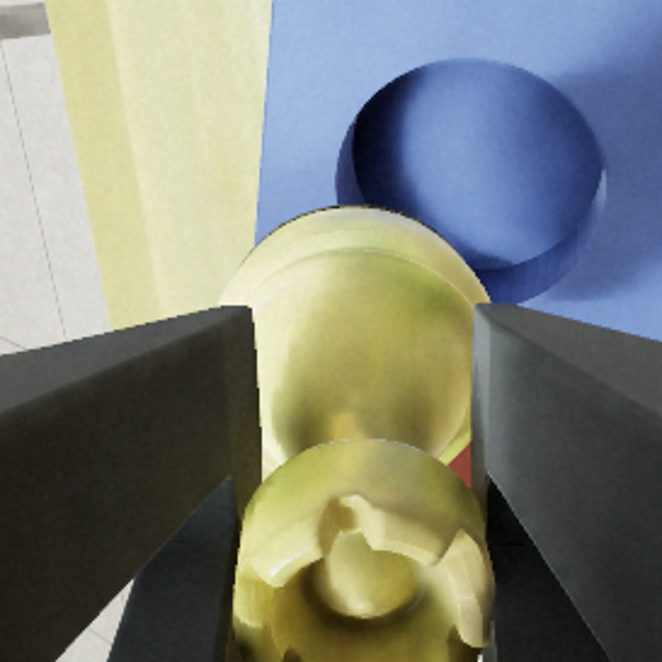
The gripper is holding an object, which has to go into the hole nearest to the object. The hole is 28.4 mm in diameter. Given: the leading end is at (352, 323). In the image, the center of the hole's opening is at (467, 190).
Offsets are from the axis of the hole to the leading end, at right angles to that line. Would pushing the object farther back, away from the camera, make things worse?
Yes
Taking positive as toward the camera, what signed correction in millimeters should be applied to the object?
+6 mm
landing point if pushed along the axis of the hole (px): (390, 218)
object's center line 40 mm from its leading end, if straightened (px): (253, 598)
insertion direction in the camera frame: [0.19, -0.42, 0.88]
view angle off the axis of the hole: 21 degrees
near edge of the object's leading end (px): (384, 205)
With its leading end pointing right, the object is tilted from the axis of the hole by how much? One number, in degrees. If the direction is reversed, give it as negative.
-10
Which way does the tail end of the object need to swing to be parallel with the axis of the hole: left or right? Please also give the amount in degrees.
left, 10 degrees
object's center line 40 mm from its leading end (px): (365, 607)
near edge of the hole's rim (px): (507, 63)
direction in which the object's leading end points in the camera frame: [0.02, -0.43, 0.90]
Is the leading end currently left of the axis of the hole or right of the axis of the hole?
left
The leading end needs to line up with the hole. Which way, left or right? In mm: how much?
right, 7 mm
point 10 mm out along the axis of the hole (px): (459, 225)
